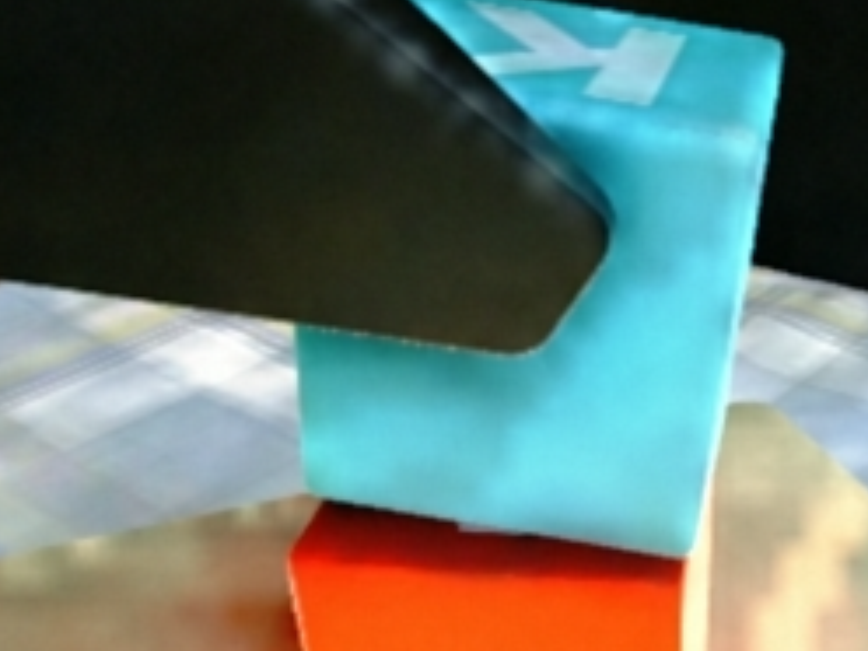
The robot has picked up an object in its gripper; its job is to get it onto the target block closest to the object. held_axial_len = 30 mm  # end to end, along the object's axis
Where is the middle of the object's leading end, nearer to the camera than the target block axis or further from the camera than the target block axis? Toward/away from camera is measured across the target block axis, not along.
further

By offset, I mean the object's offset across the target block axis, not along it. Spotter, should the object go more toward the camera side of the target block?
Yes

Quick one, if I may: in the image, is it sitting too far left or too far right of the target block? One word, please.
right

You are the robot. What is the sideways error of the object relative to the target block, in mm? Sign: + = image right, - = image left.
+1.6 mm

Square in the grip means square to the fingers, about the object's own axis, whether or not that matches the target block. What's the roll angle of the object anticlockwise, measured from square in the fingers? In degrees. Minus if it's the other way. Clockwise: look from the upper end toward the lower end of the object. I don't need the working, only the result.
-2

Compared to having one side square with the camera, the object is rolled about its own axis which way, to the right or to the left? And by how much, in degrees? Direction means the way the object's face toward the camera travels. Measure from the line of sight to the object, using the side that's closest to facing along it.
11 degrees left

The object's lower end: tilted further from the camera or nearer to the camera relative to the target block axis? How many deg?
2 degrees further

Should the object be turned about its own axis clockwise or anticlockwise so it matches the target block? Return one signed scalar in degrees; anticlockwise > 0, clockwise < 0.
+1

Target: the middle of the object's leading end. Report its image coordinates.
[539, 434]

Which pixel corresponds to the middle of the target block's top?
[522, 465]

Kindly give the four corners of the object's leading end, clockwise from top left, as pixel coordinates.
[418, 331], [729, 383], [694, 565], [300, 498]

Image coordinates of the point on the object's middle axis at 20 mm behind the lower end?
[554, 199]

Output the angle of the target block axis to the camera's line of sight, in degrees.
59

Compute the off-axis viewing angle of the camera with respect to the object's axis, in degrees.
59

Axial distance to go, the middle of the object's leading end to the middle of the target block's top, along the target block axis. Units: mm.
1.5 mm

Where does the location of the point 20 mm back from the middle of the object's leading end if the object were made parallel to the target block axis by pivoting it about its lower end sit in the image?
[526, 195]

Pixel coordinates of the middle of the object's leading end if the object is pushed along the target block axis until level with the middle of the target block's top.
[540, 449]

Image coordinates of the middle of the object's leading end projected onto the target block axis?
[521, 449]
